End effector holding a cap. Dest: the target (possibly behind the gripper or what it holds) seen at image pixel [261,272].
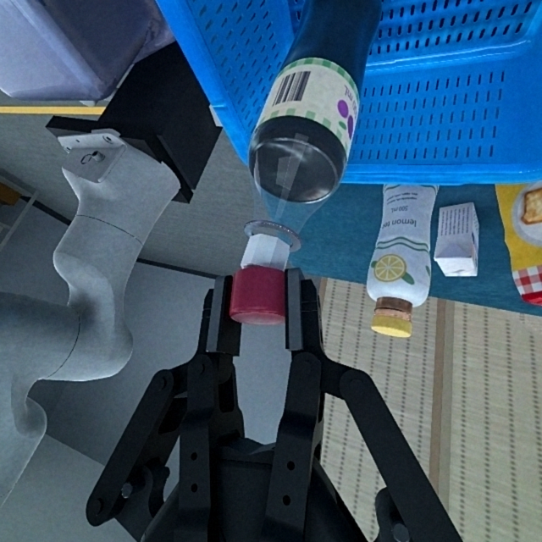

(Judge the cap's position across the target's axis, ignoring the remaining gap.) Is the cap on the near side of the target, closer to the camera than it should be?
Yes
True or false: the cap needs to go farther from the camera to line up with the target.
True
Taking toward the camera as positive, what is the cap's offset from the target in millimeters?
7 mm
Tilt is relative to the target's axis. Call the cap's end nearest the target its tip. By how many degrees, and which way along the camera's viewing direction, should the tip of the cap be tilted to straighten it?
8° toward the camera
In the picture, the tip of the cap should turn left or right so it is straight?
right
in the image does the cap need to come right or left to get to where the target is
left
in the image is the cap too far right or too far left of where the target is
too far right
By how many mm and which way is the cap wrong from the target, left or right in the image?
1 mm right
